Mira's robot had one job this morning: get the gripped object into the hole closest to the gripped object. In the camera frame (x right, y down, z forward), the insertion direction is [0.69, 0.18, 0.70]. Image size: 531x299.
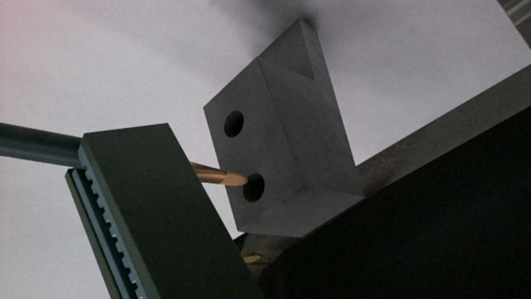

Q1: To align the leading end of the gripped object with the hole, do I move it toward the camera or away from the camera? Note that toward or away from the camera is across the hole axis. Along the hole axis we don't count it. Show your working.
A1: Leading end at [247, 181], hole at [253, 187]
Gap along the axis ≈ 1.2 mm
Pushed straight in, it lands at [249, 182]
Its miss has a component of 4.5 px away from the camera
Scale that way ≈ 2.28 px/mm
Offset = 4.5 / 2.28 = 2.0 mm
=> toward
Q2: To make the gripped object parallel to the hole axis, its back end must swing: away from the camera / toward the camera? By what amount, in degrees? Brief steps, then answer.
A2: If it were straight, the gripped object would be seen about 46° from end-on
It's seen about 61° from end-on
Its back end leans 61 - 46 = 15° away from the camera, so its leading end points toward the camera
=> 15 degrees toward
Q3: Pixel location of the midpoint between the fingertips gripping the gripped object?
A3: [118, 152]
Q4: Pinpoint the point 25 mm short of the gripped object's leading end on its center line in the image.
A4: [169, 168]
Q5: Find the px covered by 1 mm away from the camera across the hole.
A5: 2.3
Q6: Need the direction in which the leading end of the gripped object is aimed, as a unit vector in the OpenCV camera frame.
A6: [0.85, 0.18, 0.50]
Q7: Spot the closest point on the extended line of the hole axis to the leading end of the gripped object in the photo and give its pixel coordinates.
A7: [250, 187]
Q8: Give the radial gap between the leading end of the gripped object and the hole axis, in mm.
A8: 2.5
